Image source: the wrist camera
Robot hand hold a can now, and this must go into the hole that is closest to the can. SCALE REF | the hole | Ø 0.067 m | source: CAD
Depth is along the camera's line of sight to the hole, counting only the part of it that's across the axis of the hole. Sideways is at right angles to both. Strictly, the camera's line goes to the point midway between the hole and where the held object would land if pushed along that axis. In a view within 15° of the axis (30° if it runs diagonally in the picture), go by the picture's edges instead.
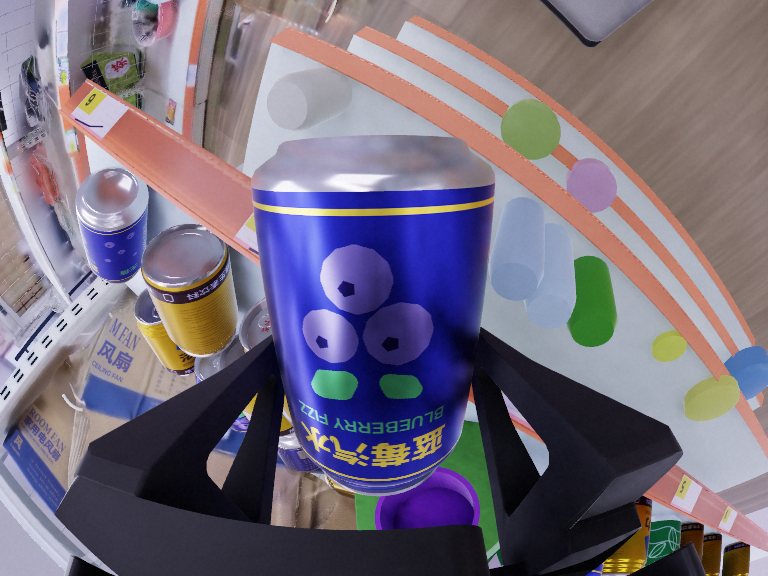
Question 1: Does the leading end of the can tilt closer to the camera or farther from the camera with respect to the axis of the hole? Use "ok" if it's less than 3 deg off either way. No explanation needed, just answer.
closer

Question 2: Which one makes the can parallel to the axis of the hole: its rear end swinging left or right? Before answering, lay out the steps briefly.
Leading end at x=379, y=443
50 mm back along its center line: x=376, y=347
If it were straight, that would be at x=335, y=371
The difference has a component of 47.6 px right
At about 3.04 px/mm, that's 47.6 / 3.04 = 15.7 mm
Its rear end leans asin(15.7 / 50) = 18° that way, so its leading end points left
Answer: left
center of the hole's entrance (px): x=426, y=512
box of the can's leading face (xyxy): [315, 400, 443, 496]
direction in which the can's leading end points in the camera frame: [0.01, 0.91, 0.41]
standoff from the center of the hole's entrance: 116.9 mm
